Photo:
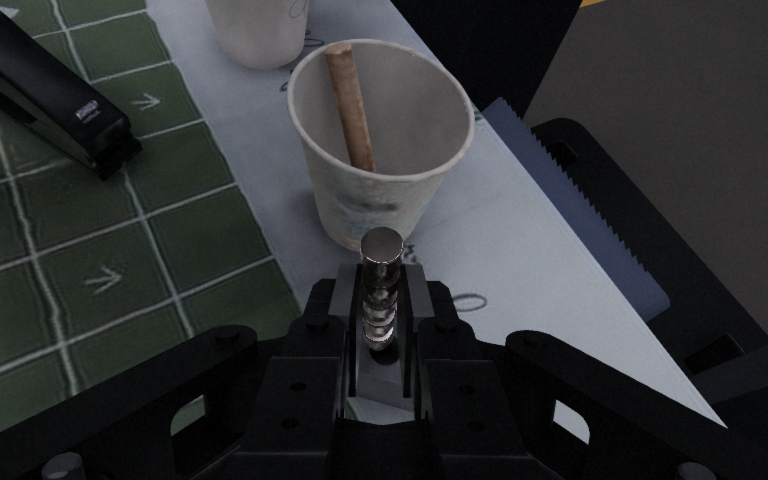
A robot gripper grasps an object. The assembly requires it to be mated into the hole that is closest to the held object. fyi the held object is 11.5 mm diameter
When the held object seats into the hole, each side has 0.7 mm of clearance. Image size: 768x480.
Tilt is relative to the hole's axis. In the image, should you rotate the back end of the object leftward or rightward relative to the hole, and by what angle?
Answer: Rightward, 5°
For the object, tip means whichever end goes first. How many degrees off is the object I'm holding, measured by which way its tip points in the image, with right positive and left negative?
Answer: 5°
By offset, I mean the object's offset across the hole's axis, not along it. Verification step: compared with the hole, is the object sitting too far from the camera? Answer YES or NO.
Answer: YES
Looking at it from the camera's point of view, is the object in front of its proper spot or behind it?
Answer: behind
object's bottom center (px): [378, 341]
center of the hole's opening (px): [385, 349]
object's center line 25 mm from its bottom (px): [379, 318]
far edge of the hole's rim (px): [391, 334]
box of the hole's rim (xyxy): [369, 333, 401, 365]
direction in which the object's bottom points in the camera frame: [-0.02, 0.49, 0.87]
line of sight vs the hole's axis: 19°
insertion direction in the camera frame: [-0.12, 0.48, 0.87]
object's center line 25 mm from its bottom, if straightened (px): [386, 318]
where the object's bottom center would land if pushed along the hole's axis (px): [377, 343]
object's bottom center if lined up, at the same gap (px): [386, 347]
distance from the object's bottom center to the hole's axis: 3.9 mm
